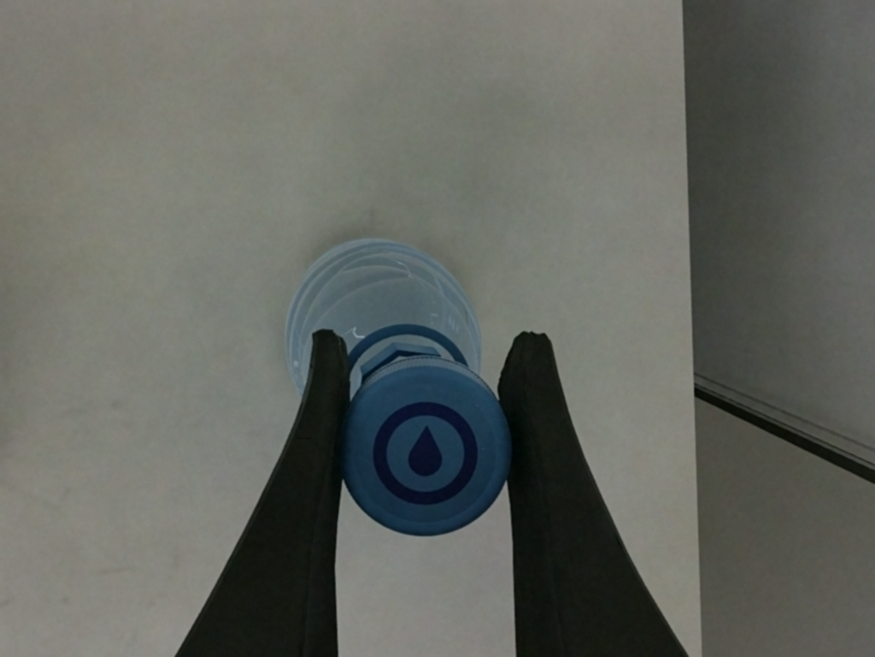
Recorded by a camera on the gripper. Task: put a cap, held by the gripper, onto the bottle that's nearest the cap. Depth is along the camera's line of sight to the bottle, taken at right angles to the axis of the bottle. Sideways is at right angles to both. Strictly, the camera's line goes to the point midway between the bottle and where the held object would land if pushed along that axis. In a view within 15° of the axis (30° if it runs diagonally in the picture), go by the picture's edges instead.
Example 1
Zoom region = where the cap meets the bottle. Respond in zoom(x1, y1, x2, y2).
zoom(270, 280, 550, 560)
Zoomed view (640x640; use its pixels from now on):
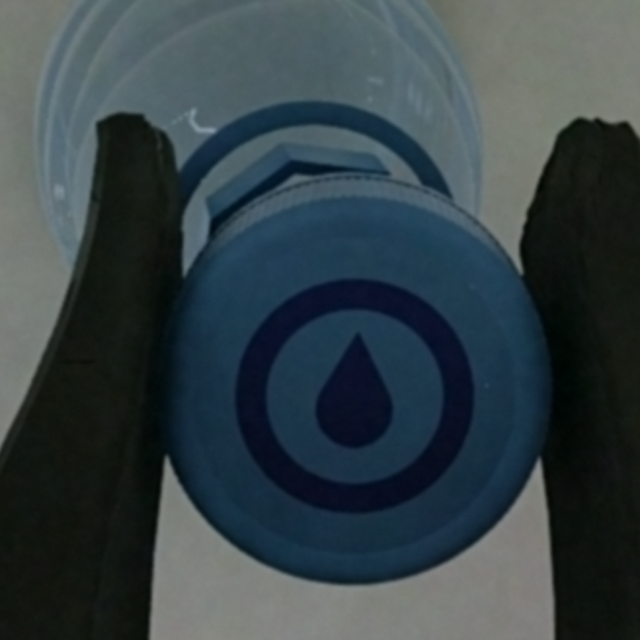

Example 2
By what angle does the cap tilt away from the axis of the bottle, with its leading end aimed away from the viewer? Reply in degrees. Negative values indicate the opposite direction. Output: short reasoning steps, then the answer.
If it were straight, the cap would be seen about 20° from end-on
It's seen about 13° from end-on
Its tail end leans 20 - 13 = 7° toward the viewer, so its leading end points away from the viewer
Answer: 7

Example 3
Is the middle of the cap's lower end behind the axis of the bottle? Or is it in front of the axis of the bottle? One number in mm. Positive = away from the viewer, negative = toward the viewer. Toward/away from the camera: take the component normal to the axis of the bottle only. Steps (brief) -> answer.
Leading end at (352, 356), bottle at (321, 282)
Gap along the axis ≈ 22.7 mm
Pushed straight on, it lands at (320, 284)
Its miss has a component of 2.3 px away from the viewer
Scale that way ≈ 9.76 px/mm
Offset = 2.3 / 9.76 = 0.2 mm
Answer: 0.2

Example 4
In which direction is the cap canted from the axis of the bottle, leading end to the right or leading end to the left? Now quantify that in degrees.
Right, 5 degrees
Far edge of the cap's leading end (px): (425, 522)
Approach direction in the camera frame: [-0.16, -0.16, 0.98]
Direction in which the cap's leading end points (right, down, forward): [-0.03, -0.08, 1.00]
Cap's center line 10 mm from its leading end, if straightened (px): (370, 395)
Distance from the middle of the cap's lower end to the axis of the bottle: 0.3 mm
